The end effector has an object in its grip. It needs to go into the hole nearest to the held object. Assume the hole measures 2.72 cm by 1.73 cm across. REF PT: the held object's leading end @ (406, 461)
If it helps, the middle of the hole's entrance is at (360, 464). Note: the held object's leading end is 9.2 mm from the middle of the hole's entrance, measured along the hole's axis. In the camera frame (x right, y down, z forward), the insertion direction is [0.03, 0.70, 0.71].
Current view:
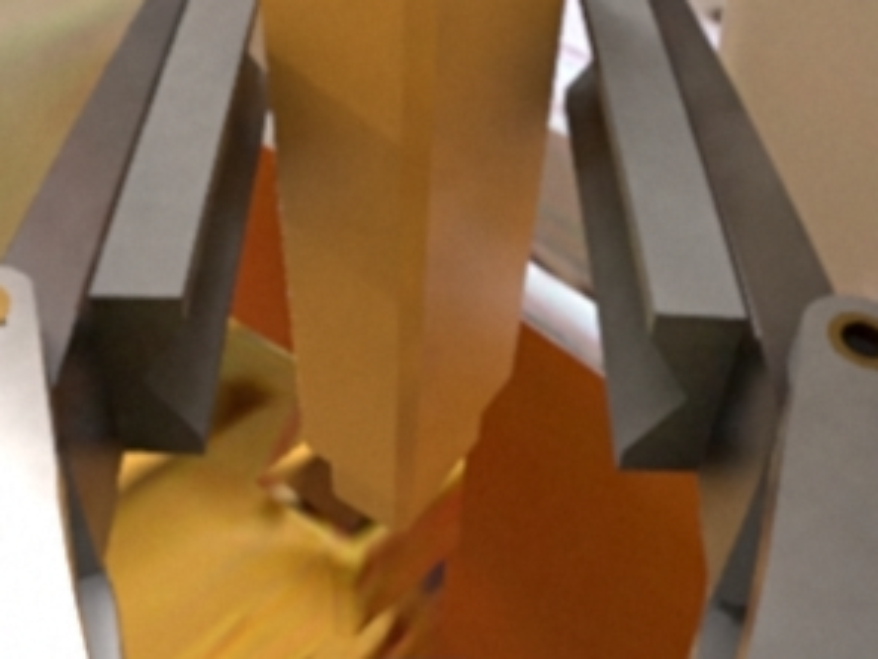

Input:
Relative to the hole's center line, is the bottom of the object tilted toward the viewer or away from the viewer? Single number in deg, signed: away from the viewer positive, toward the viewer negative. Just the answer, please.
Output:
+13
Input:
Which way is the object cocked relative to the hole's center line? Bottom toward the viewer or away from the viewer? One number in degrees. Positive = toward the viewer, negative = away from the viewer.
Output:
-13
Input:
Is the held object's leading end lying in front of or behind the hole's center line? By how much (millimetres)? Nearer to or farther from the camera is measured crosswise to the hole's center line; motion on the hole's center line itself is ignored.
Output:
7.9 mm in front
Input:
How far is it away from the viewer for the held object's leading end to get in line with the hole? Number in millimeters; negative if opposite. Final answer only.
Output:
+7.9
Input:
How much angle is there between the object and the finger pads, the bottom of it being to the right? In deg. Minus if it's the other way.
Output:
0
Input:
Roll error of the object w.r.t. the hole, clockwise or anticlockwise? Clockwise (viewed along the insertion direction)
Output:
Anticlockwise
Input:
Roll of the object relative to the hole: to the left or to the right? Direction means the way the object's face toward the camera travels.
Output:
Right
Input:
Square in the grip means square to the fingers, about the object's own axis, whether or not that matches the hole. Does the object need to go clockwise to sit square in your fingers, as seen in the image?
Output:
No
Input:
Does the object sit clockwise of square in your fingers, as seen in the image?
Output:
Yes
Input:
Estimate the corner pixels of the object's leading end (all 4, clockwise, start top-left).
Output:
(410, 390), (482, 433), (401, 537), (327, 490)
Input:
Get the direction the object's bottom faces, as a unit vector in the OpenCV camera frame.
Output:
[0.03, 0.52, 0.85]
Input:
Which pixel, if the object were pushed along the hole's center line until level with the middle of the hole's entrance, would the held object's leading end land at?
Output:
(405, 495)
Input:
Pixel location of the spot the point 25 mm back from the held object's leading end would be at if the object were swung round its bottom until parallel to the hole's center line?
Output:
(408, 357)
